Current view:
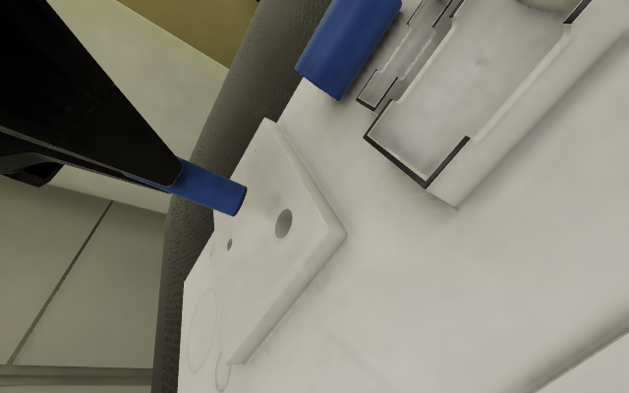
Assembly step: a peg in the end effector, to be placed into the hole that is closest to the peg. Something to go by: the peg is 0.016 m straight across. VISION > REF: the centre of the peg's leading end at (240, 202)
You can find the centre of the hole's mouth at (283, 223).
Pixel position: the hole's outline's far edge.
(276, 221)
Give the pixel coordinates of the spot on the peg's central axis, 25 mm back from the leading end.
(188, 180)
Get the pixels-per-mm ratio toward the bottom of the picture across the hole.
1.8
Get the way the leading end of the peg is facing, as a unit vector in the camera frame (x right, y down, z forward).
[0.85, 0.39, 0.36]
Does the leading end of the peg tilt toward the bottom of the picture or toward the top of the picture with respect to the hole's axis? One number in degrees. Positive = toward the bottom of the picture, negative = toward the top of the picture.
5
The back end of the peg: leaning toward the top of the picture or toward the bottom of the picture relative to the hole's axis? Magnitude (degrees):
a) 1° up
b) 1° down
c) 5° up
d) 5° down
c
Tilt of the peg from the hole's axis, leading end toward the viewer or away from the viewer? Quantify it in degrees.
Toward, 12°
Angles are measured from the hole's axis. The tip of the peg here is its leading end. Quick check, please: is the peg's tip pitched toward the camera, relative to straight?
Yes
